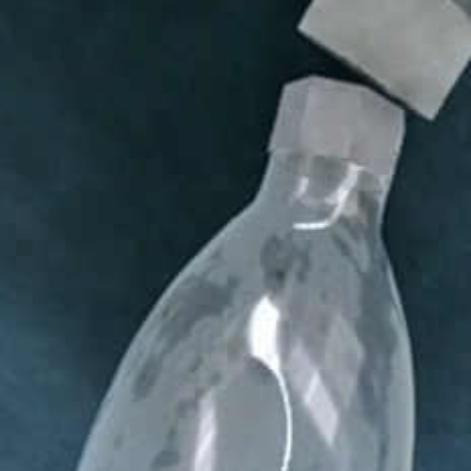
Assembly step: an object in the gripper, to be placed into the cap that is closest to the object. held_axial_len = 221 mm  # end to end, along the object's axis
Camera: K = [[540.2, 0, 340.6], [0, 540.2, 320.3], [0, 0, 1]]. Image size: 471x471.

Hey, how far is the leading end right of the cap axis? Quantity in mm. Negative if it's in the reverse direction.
-0.1
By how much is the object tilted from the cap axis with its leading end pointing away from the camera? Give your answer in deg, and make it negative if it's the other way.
22
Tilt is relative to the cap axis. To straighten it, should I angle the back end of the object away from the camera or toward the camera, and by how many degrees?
Away from the camera, 22 degrees
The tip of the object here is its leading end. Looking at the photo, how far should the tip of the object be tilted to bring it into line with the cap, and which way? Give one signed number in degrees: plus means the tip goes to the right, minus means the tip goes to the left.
16°
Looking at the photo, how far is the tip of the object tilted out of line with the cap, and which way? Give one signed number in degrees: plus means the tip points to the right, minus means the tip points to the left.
-16°
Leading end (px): (346, 107)
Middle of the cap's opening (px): (366, 75)
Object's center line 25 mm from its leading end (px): (316, 224)
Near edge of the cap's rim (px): (367, 73)
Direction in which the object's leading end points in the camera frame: [0.25, -0.97, -0.02]
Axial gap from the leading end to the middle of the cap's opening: 7.2 mm
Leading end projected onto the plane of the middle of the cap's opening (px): (365, 75)
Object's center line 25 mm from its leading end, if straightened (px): (287, 209)
